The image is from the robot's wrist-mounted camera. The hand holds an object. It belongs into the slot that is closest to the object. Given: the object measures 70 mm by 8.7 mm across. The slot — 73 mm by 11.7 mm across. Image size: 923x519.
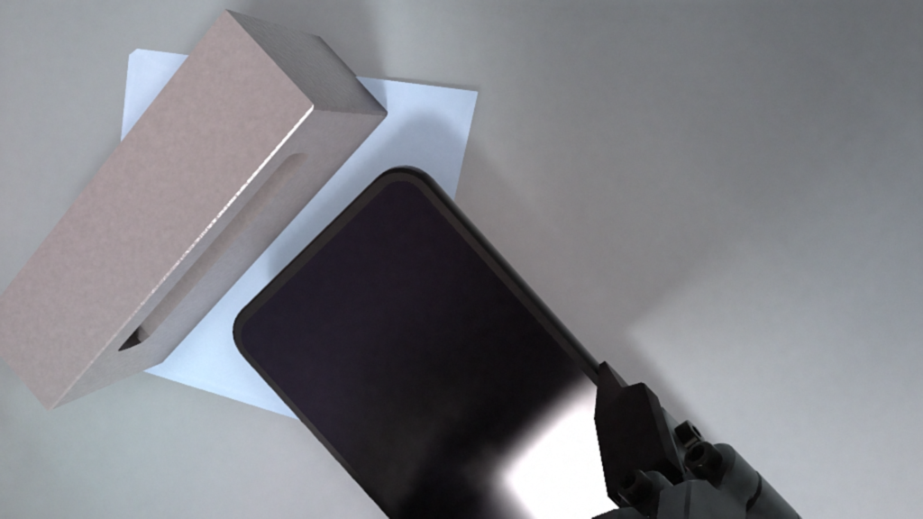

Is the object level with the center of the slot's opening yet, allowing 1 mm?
no
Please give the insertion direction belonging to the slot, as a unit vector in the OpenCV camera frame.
[-0.68, -0.73, 0.08]
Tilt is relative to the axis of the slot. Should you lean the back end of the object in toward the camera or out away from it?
toward
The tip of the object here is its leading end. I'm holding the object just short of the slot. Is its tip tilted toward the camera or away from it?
Toward the camera.
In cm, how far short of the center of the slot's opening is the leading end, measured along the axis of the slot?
1.38 cm
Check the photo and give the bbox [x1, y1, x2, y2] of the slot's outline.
[114, 152, 313, 353]
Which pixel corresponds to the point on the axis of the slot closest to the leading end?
(247, 296)
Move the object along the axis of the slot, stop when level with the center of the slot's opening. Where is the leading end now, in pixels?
(274, 203)
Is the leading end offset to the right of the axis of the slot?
yes
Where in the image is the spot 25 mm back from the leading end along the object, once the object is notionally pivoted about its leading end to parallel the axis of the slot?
(375, 315)
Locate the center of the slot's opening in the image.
(211, 255)
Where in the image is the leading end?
(310, 243)
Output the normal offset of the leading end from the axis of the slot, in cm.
2.04 cm
